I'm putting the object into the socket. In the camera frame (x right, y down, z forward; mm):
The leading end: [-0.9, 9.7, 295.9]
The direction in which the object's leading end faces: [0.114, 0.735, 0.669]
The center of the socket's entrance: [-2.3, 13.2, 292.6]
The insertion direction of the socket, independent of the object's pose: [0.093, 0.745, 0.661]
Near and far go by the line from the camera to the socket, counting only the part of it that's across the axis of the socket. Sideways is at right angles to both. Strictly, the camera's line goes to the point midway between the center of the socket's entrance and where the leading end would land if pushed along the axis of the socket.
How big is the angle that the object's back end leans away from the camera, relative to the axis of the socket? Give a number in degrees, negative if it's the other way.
-1
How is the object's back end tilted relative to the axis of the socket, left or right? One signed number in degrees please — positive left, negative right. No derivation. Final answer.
+1
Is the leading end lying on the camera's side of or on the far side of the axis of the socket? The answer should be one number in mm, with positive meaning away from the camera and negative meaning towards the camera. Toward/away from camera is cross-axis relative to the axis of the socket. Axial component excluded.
+5
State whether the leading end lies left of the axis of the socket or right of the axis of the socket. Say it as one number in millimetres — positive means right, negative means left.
+2
